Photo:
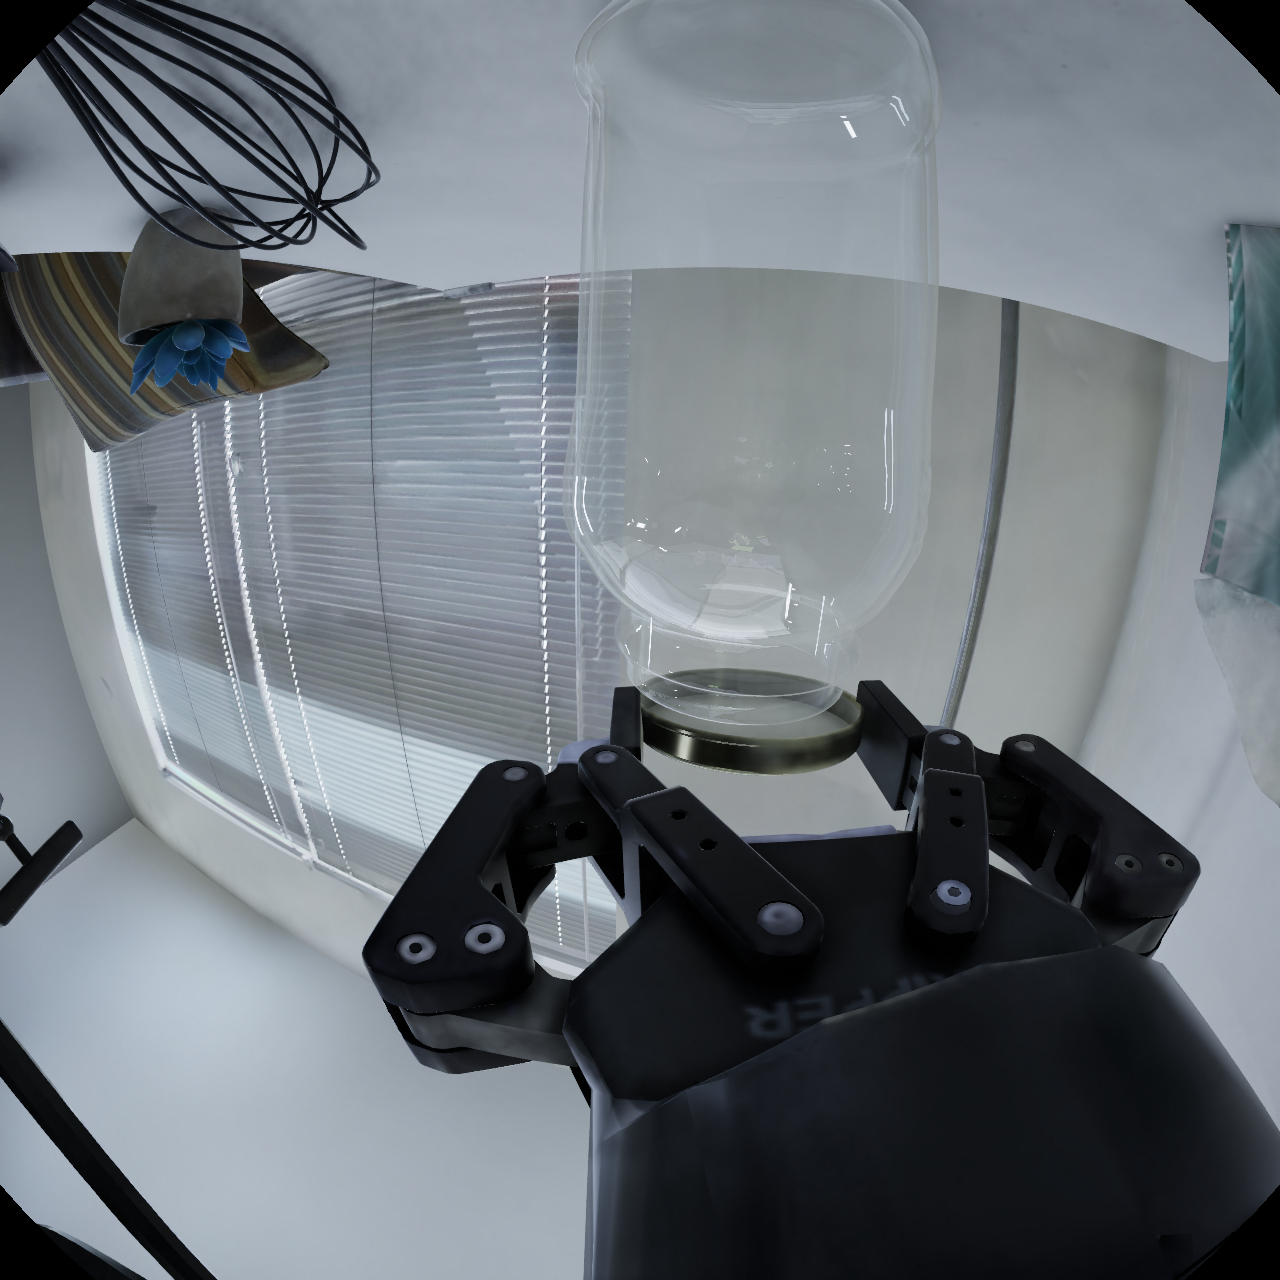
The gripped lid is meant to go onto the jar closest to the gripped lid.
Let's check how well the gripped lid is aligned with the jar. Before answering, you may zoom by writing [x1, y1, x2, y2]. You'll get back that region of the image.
[550, 450, 1000, 900]
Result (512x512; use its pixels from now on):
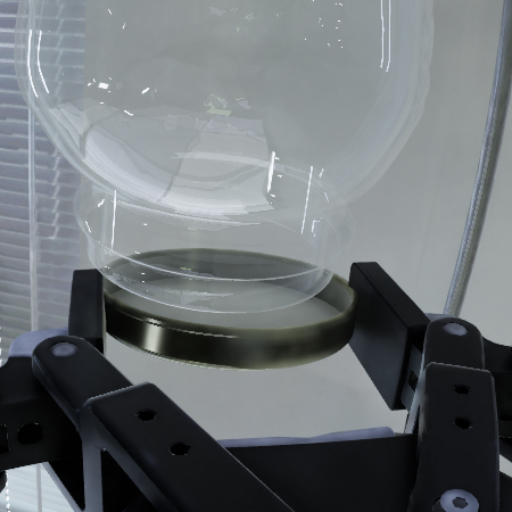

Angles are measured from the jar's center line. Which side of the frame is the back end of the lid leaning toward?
Right

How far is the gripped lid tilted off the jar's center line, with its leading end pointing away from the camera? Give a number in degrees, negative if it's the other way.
10.5

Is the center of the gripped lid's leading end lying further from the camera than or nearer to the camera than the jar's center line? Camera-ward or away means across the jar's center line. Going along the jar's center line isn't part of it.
further

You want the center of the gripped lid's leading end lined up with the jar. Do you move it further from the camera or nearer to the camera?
nearer
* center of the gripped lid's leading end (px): (227, 280)
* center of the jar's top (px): (210, 251)
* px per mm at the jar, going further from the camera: 1.8
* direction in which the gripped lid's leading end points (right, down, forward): [0.03, -0.98, -0.21]
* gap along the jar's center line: 12 mm
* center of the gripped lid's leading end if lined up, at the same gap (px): (205, 297)
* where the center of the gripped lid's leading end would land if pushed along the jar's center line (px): (233, 236)
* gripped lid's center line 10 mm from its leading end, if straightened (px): (223, 314)
